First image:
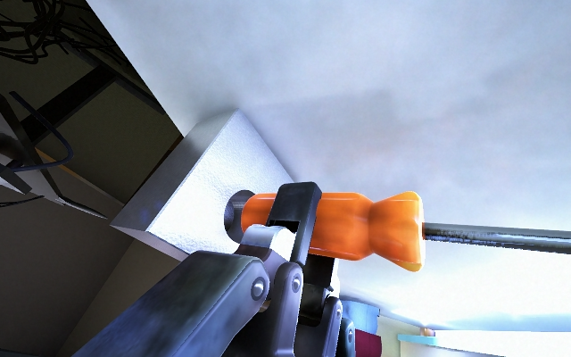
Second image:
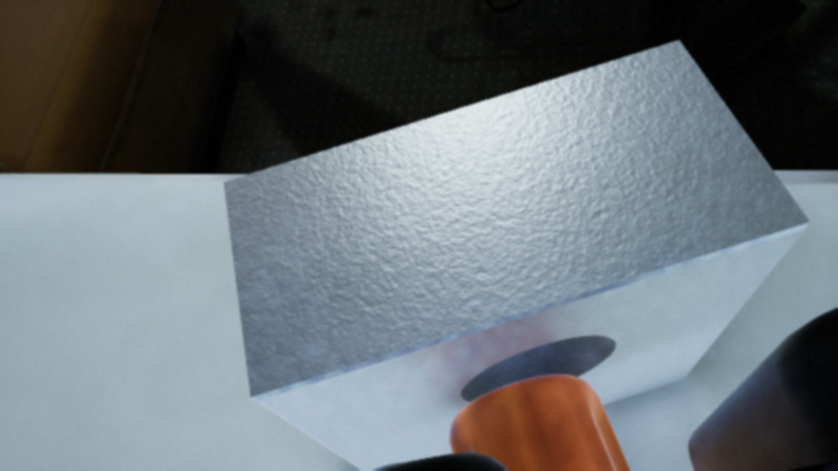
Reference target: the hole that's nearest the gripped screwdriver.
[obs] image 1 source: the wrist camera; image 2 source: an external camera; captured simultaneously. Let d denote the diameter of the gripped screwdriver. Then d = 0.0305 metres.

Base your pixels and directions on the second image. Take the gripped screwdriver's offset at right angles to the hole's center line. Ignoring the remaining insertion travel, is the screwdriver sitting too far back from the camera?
Yes.
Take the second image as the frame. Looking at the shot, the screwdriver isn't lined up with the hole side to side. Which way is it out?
Left
